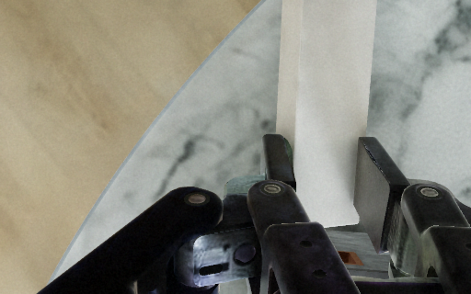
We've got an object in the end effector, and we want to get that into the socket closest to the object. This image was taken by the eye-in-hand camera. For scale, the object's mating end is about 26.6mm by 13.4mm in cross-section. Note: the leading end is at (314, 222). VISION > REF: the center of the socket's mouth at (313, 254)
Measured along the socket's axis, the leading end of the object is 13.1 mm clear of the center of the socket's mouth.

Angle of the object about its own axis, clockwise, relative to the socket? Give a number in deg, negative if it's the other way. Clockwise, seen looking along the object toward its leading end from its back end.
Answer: -25
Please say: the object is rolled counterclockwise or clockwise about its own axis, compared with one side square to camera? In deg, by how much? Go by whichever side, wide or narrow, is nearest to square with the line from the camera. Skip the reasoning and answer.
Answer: 32° counterclockwise
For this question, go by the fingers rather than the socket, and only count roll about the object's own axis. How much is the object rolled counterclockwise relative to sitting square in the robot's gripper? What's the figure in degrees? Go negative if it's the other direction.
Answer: 21
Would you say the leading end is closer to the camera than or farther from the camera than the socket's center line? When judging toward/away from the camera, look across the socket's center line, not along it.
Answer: closer
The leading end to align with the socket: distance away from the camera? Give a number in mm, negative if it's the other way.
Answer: 7.0
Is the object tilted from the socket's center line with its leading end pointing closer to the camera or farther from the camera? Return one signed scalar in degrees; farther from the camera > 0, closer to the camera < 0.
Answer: 6
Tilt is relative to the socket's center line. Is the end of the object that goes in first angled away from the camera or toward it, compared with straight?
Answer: away
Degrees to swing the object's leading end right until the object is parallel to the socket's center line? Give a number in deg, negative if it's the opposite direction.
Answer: -1
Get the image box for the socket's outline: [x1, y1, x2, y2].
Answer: [274, 246, 356, 263]
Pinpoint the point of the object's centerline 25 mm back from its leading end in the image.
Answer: (319, 148)
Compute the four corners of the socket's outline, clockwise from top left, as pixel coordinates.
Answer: (274, 246), (348, 252), (356, 263), (275, 257)
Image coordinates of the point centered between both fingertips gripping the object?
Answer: (318, 162)
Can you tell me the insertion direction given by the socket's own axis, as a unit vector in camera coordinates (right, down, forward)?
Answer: [-0.07, 0.99, 0.07]
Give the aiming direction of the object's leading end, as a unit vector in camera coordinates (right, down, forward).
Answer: [-0.04, 0.98, 0.17]
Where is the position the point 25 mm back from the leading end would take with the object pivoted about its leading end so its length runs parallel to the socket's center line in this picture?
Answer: (321, 148)
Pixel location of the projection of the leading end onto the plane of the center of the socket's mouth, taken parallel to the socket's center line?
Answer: (311, 260)
